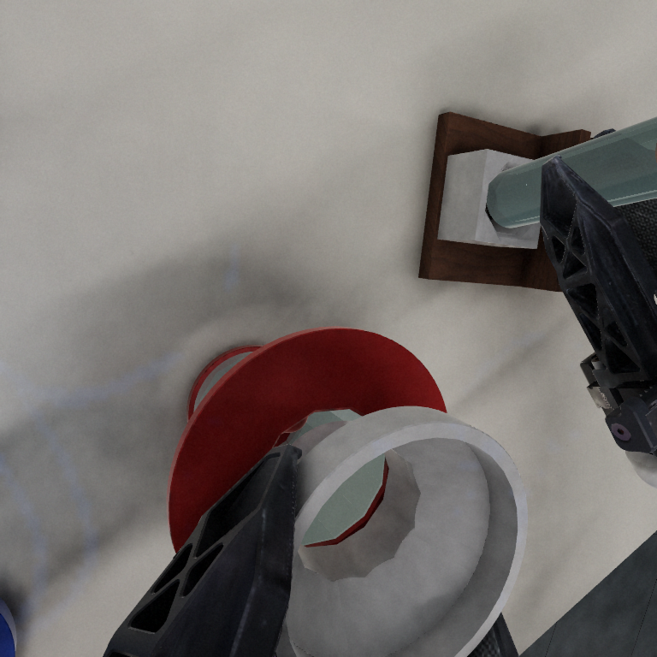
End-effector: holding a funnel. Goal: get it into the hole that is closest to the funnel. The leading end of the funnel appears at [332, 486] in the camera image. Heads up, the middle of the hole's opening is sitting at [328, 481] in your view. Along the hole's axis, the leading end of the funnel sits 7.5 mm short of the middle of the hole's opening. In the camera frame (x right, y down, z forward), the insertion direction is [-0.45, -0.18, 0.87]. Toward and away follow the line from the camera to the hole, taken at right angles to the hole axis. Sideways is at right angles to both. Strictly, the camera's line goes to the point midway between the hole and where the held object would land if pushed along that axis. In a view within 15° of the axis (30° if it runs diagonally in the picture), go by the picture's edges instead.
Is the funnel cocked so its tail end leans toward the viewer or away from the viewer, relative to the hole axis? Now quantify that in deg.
1° toward
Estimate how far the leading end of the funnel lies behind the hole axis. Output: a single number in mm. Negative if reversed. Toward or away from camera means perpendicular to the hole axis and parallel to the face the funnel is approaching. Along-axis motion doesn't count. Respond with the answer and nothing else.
-4
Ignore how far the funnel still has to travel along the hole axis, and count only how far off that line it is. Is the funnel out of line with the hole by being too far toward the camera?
Yes
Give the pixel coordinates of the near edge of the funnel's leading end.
[288, 444]
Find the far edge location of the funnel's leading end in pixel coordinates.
[371, 523]
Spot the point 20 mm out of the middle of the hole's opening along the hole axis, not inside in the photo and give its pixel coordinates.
[363, 515]
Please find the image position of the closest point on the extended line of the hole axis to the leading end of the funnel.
[340, 493]
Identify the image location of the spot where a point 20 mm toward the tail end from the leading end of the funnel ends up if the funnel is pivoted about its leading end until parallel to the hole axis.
[370, 522]
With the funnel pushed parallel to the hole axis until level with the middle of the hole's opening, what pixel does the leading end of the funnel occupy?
[320, 474]
